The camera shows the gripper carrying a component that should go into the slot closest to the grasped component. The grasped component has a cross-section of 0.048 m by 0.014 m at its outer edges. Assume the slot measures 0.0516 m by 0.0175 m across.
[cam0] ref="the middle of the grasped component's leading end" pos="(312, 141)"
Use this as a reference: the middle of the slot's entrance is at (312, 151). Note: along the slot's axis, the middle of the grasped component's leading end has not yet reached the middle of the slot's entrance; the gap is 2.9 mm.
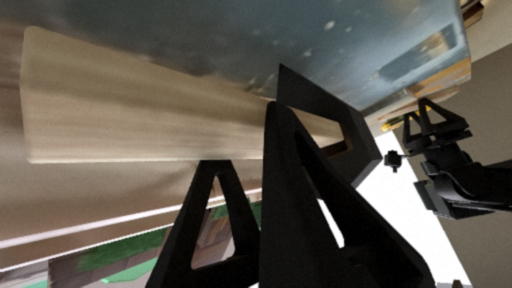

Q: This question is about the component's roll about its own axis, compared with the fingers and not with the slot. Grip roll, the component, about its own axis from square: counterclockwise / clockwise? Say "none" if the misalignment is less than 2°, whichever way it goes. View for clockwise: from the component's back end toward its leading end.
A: Clockwise

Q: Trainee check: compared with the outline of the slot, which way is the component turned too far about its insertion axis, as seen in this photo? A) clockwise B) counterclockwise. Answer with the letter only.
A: A

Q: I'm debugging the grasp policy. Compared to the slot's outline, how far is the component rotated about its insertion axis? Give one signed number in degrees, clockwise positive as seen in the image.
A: 4.4°

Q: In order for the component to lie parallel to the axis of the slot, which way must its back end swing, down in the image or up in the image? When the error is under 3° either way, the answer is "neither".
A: neither

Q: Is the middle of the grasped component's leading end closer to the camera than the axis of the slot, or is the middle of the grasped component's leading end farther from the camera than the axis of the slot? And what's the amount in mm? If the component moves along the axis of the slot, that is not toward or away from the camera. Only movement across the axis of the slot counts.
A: 0.8 mm closer

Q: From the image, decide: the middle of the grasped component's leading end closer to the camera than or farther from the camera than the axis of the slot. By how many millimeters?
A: 0.8 mm closer

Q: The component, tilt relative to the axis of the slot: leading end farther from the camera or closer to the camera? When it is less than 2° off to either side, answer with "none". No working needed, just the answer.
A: none
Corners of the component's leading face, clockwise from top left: (285, 143), (338, 121), (345, 140), (289, 158)
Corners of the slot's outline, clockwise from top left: (284, 152), (338, 127), (348, 149), (290, 171)
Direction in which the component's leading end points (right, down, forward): [0.68, 0.04, 0.73]
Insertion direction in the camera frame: [0.67, 0.02, 0.74]
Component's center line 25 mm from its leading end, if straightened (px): (295, 140)
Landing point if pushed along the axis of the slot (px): (313, 141)
